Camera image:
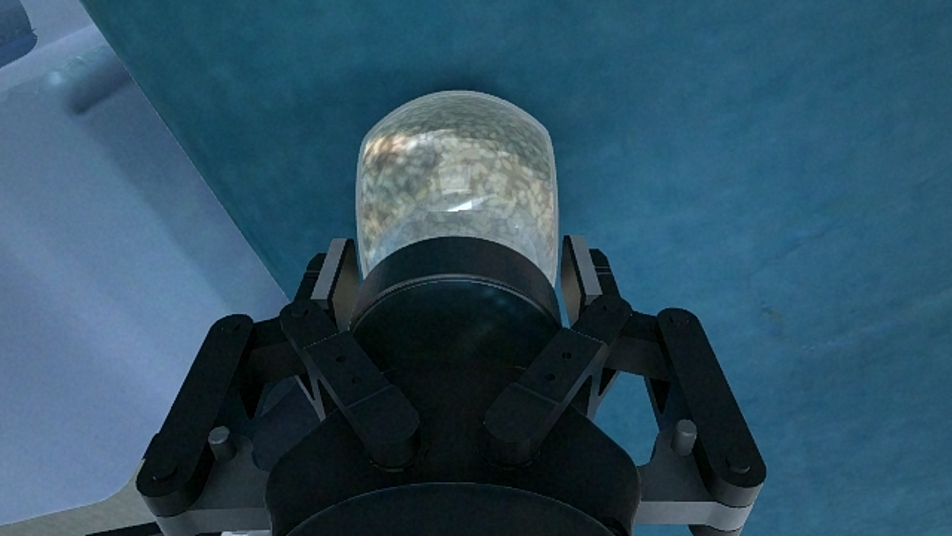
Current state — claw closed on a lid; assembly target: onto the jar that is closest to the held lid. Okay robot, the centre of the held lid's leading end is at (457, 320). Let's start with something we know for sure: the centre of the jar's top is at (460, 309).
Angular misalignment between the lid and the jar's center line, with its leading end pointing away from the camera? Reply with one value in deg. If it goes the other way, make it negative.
0
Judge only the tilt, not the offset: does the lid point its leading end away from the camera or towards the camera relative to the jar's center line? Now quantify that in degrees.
0°
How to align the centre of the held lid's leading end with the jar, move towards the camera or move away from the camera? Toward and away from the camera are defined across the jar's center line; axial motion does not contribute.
Towards
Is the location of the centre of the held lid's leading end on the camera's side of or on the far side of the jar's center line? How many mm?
2.5 mm to the far side
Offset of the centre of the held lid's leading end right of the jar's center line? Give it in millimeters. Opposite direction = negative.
-0.9
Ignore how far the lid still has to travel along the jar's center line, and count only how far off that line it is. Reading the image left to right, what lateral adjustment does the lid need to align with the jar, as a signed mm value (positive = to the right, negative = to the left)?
+0.9 mm
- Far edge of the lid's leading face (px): (456, 390)
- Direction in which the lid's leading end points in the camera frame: [-0.01, -0.59, 0.81]
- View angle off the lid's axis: 41°
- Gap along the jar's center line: 2.4 mm
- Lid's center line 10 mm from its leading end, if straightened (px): (457, 342)
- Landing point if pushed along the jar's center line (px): (457, 315)
